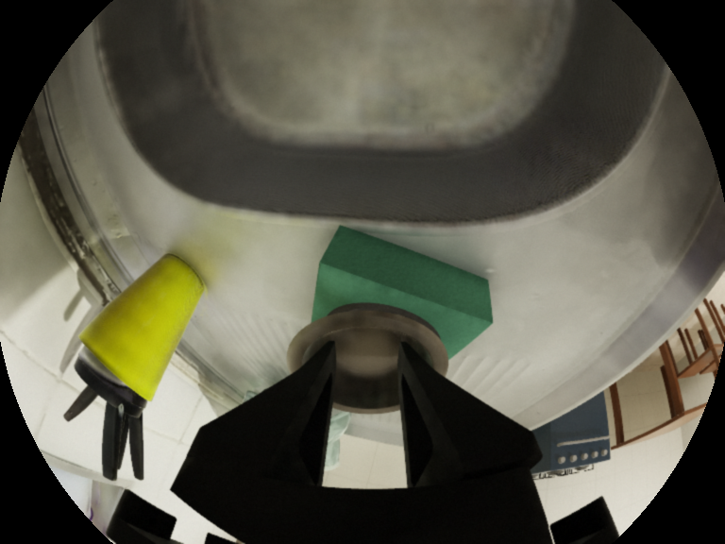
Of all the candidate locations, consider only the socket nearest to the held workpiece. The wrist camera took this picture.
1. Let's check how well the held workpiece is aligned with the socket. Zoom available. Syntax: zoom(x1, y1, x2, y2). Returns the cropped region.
zoom(300, 220, 510, 430)
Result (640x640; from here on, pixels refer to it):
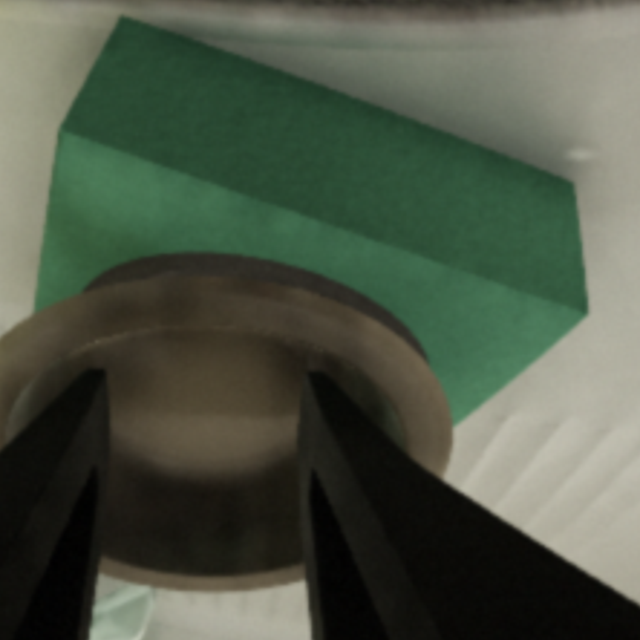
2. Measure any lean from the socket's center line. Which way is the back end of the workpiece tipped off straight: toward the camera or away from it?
The back end is tipped toward the camera.
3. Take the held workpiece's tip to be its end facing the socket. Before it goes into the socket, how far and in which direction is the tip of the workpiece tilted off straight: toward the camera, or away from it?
17° away from the camera
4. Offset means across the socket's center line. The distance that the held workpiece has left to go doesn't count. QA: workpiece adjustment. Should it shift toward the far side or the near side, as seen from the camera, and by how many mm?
Far side, 8.6 mm
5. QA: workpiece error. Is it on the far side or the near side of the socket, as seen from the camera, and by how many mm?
Near side, 8.6 mm
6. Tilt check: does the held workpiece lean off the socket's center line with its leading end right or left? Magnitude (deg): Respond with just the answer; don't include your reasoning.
Left, 9°
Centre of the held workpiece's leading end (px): (207, 387)
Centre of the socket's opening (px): (247, 368)
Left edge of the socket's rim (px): (94, 328)
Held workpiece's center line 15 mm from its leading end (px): (204, 461)
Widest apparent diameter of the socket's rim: 319 px
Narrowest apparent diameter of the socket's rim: 160 px
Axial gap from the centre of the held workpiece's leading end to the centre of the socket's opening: 9.9 mm
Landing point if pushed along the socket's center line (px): (221, 335)
